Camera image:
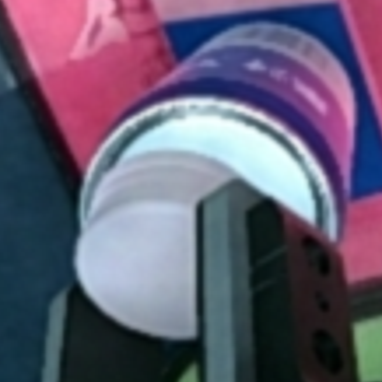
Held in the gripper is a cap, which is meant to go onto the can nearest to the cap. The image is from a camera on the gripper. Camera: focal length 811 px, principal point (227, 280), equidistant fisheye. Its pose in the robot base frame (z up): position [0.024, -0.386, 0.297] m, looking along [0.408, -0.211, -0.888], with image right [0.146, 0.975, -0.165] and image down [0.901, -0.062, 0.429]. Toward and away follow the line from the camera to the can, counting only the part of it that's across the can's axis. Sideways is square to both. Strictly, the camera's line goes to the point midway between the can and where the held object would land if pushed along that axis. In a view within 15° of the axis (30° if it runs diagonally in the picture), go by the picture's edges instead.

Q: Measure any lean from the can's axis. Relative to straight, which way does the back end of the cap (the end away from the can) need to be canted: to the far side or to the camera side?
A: Camera side
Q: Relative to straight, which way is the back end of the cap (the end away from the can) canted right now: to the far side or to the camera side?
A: Far side
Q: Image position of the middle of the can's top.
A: (207, 222)
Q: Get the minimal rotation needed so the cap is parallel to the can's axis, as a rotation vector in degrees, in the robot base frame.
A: [0, -19, 0]
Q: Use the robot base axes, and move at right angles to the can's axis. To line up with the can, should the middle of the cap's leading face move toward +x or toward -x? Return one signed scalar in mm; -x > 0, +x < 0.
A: -4.9
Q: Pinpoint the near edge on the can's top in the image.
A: (259, 130)
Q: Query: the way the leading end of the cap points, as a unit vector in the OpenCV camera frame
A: [0.11, -0.70, 0.70]
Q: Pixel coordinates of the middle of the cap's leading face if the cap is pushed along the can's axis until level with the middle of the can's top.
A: (192, 200)
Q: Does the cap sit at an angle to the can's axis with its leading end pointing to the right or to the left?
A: left
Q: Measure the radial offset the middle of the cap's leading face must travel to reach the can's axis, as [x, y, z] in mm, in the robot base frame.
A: [4.9, 2.1, 0.0]
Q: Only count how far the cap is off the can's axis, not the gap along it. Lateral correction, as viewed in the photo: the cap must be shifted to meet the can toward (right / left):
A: Right
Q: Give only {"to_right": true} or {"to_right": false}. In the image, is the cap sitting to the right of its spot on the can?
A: {"to_right": false}
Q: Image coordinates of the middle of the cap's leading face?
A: (179, 221)
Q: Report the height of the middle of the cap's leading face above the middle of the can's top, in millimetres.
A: 11.2
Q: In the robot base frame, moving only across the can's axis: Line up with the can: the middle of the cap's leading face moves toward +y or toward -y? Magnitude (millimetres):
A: 2.1 mm +y
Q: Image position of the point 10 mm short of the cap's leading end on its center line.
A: (170, 258)
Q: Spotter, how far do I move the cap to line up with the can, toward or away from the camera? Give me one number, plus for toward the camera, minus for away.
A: -2.7 mm
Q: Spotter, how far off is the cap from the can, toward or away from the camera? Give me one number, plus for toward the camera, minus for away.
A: +2.7 mm
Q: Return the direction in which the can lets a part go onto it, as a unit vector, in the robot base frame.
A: [0.00, 0.00, -1.00]
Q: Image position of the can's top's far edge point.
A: (160, 305)
